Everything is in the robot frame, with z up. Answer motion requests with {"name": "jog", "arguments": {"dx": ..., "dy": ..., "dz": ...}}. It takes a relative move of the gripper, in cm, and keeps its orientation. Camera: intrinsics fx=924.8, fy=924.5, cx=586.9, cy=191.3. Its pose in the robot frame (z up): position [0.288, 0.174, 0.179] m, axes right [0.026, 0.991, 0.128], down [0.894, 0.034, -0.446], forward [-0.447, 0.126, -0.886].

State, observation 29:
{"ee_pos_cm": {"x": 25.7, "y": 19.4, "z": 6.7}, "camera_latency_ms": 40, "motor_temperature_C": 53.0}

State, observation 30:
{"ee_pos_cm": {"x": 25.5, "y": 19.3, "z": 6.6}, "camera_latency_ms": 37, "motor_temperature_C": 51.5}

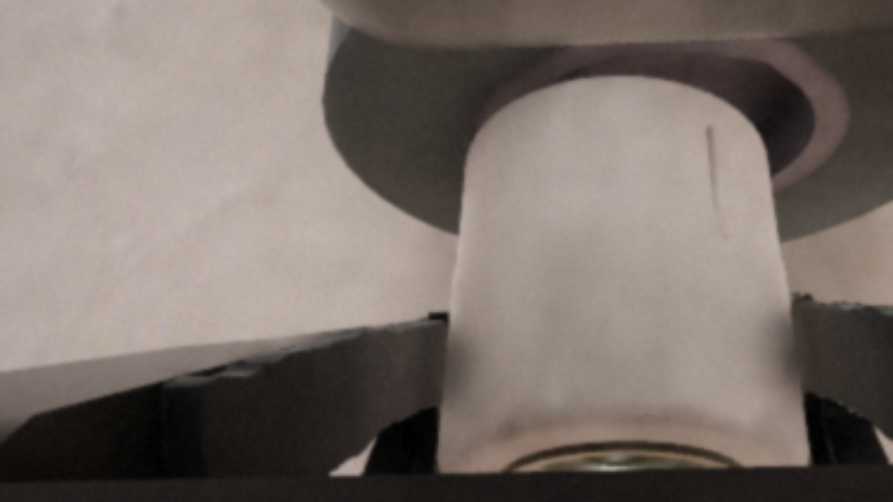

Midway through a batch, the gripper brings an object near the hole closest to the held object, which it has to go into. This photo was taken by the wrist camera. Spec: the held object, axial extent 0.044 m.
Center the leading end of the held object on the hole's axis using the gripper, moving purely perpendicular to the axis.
{"name": "jog", "arguments": {"dx": 0.0, "dy": 0.6, "dz": 0.1}}
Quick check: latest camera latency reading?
37 ms
